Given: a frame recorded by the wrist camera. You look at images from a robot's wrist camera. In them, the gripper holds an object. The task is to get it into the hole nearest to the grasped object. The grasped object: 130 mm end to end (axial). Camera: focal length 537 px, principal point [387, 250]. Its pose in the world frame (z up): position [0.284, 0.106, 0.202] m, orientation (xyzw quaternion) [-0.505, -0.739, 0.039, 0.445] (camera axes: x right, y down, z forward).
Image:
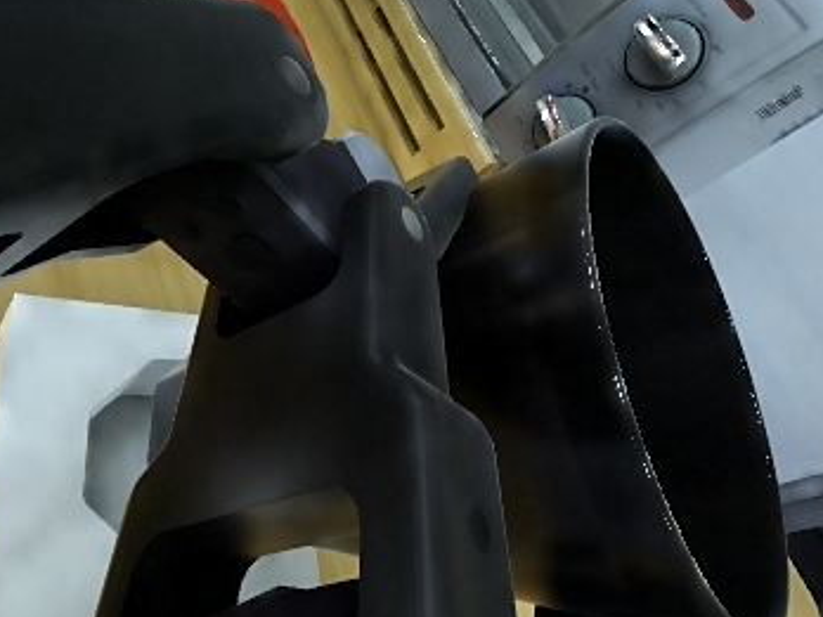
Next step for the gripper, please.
Tilt the object's tail end 9.9 degrees to the left and 9.7 degrees toward the top of the picture, pivoting on its leading end. Move the object 7.2 mm to the left and 6.2 mm toward the bottom of the picture. Then guide it straight in.
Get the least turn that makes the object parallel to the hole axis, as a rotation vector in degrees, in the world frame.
[11, -8, 0]
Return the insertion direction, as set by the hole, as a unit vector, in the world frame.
[0.00, 0.00, -1.00]
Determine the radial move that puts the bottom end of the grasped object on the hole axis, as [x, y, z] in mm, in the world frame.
[7.0, -6.4, 0.0]
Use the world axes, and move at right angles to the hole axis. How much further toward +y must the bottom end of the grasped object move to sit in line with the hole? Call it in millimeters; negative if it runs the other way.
-6.4
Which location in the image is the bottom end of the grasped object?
[230, 425]
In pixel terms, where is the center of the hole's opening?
[190, 449]
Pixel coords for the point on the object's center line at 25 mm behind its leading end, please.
[281, 417]
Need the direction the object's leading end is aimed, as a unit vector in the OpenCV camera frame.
[-0.74, 0.29, 0.61]
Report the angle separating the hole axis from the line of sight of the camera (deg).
25.8 degrees
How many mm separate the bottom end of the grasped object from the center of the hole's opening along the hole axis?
8.9 mm
